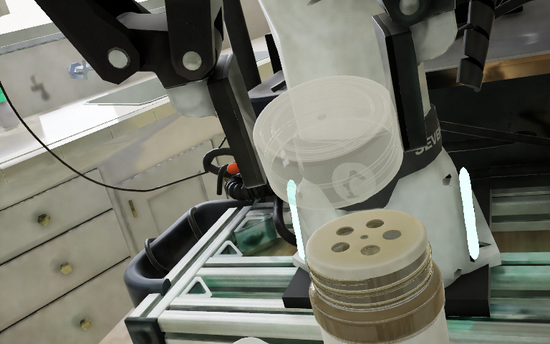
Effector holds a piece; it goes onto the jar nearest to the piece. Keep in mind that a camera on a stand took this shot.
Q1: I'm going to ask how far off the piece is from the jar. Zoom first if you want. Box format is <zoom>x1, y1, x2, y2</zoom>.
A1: <zoom>240, 74, 510, 344</zoom>
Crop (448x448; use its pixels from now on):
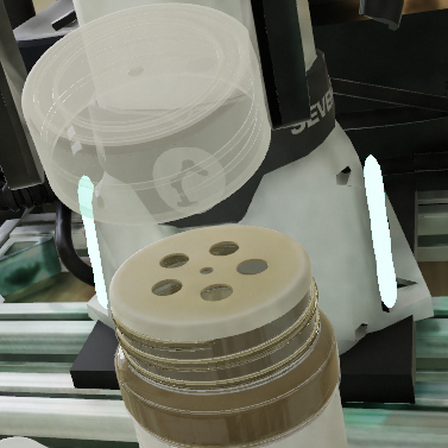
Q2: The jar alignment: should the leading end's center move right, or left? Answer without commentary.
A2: Right
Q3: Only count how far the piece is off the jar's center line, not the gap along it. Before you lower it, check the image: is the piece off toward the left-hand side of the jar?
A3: Yes
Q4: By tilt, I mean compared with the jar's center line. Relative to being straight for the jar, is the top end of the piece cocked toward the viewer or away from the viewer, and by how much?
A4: Toward the viewer, 20°
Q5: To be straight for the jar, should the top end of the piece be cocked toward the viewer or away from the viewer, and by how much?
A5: Away from the viewer, 20°
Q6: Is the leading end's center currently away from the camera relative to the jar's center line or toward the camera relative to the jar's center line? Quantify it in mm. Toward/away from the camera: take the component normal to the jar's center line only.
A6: Away, 6.5 mm
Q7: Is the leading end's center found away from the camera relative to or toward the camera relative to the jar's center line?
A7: Away
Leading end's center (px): x=155, y=143
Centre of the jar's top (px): x=205, y=269
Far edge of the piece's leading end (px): x=141, y=79
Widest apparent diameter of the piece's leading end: 229 px
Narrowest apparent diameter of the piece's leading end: 145 px
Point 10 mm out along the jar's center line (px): x=196, y=224
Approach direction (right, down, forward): [0.25, 0.91, 0.34]
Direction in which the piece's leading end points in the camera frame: [0.27, 0.73, 0.63]
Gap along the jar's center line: 25.7 mm
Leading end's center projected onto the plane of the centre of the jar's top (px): x=181, y=258
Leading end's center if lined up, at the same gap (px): x=179, y=149
